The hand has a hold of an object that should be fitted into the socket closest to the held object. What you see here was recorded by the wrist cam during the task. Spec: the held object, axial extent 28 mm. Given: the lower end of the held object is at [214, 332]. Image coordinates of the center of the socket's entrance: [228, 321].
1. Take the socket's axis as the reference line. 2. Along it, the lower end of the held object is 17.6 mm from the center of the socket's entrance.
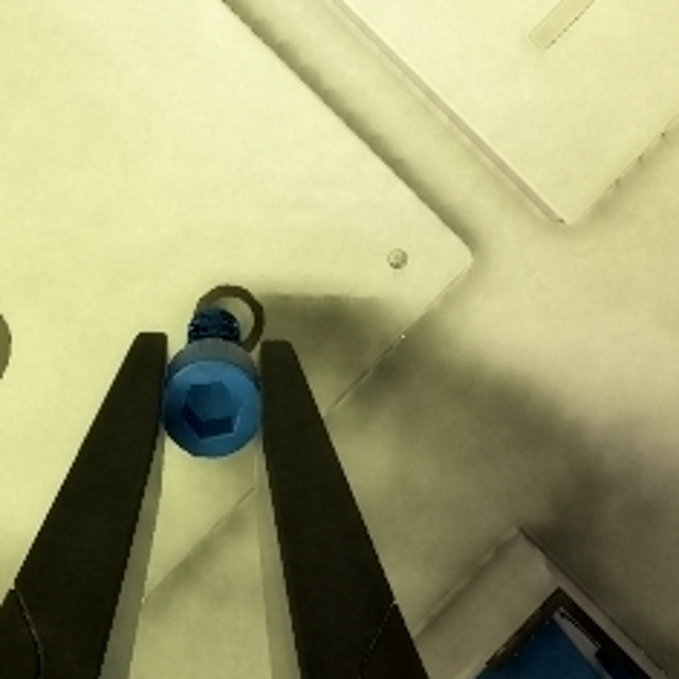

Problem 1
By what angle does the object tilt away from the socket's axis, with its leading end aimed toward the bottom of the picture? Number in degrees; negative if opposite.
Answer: -5
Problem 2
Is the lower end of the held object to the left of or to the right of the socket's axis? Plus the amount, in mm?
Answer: 2.6 mm left
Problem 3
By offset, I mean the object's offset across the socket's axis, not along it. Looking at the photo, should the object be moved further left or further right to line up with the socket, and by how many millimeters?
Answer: Further right, 2.6 mm
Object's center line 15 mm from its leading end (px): [212, 369]
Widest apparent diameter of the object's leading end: 53 px
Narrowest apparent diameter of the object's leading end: 51 px
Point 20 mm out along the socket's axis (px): [231, 354]
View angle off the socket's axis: 14 degrees
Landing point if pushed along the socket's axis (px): [213, 305]
